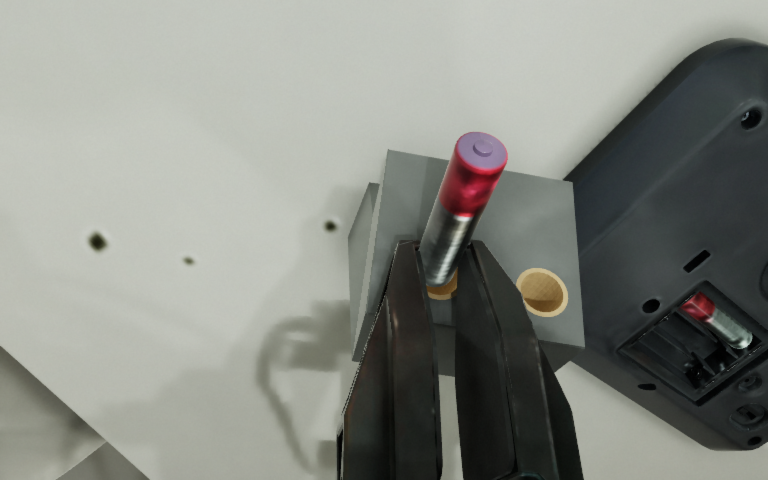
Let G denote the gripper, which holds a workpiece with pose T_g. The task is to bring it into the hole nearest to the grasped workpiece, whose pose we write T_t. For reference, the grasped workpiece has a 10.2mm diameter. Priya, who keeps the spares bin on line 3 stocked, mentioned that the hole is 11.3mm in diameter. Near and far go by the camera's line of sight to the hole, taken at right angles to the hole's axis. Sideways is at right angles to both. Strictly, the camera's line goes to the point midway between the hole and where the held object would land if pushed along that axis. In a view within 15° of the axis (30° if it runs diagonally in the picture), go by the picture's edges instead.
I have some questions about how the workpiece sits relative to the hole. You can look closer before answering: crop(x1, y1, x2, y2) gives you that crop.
crop(340, 200, 490, 350)
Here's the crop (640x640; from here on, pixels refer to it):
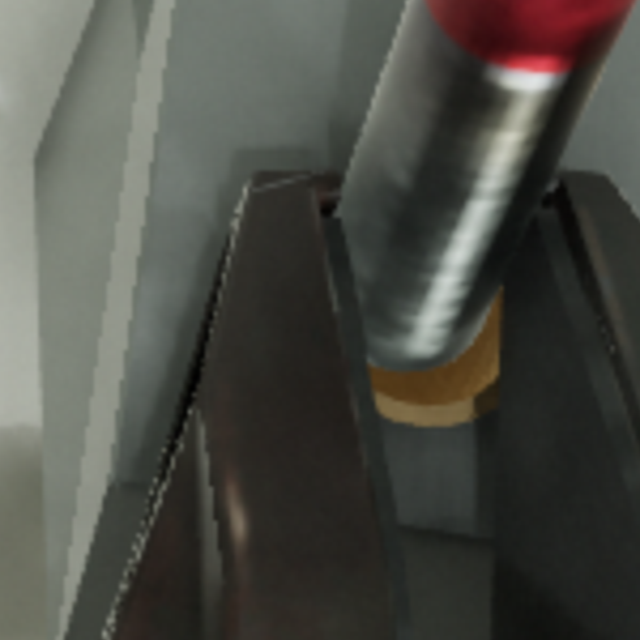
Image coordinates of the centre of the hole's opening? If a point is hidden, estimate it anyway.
(419, 319)
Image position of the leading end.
(394, 302)
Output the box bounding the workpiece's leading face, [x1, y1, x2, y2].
[307, 229, 480, 379]
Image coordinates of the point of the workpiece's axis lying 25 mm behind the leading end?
(503, 39)
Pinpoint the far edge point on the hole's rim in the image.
(454, 246)
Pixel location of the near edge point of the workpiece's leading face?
(362, 369)
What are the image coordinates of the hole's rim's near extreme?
(383, 395)
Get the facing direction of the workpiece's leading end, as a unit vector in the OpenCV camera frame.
[-0.15, 0.57, 0.81]
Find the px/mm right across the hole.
16.9
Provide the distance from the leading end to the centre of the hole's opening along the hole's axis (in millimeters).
3 mm
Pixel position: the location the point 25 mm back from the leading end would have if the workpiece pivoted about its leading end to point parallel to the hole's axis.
(501, 72)
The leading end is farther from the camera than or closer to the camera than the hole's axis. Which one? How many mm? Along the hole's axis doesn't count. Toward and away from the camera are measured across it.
closer, 2 mm
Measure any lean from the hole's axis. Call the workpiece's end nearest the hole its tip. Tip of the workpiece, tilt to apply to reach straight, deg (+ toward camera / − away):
-4°
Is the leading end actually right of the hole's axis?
no
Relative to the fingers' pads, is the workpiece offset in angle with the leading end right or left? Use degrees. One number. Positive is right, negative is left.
0
